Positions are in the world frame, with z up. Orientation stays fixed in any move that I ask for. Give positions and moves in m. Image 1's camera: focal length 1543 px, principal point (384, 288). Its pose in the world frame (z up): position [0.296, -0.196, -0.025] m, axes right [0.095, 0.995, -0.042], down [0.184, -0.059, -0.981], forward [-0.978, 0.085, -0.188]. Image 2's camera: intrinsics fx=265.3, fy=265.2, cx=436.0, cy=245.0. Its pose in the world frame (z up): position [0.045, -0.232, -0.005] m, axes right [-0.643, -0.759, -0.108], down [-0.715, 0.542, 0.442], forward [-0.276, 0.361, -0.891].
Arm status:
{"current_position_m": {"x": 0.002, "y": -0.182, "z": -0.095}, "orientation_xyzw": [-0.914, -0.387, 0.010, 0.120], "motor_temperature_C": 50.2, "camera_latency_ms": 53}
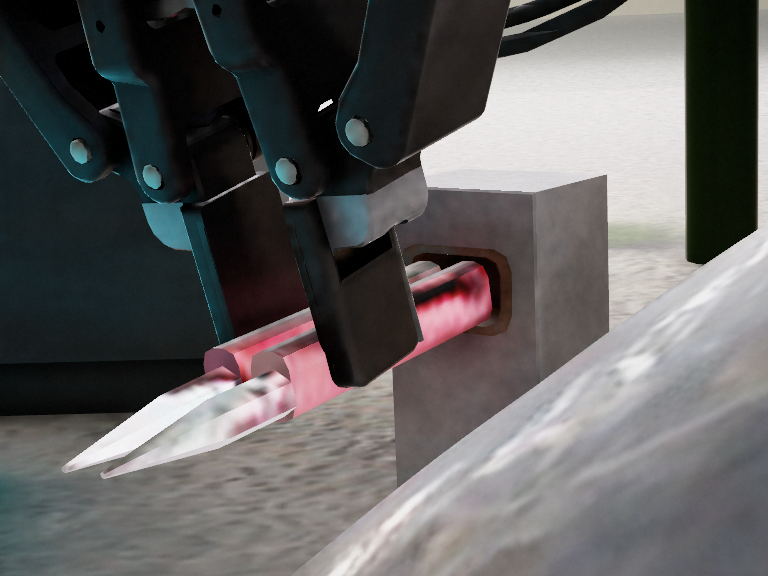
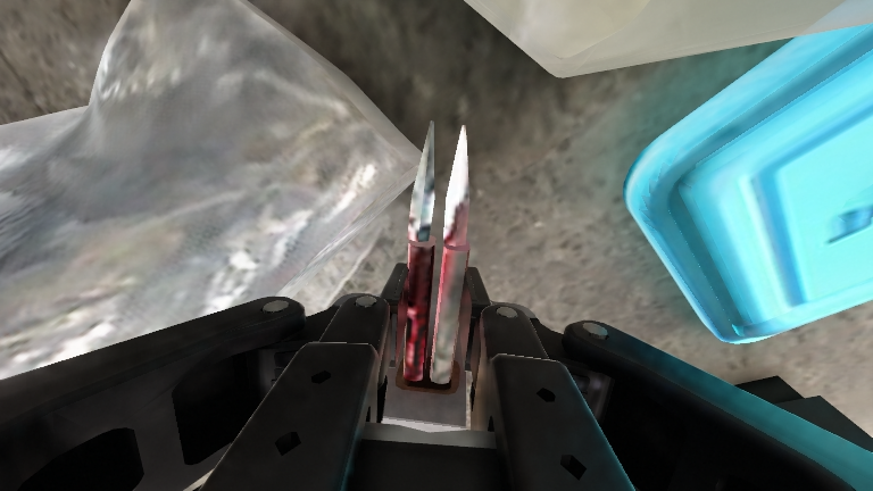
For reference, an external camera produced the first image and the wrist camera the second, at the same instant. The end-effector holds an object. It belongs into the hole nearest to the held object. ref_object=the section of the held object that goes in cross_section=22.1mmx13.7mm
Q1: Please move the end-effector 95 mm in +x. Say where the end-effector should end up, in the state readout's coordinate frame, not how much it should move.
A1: {"x": 0.097, "y": -0.182, "z": -0.095}

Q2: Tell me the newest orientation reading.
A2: [-0.914, -0.387, 0.010, 0.120]

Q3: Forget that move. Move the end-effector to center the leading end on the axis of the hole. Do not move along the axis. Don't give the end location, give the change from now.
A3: {"x": 0.000, "y": 0.000, "z": 0.000}
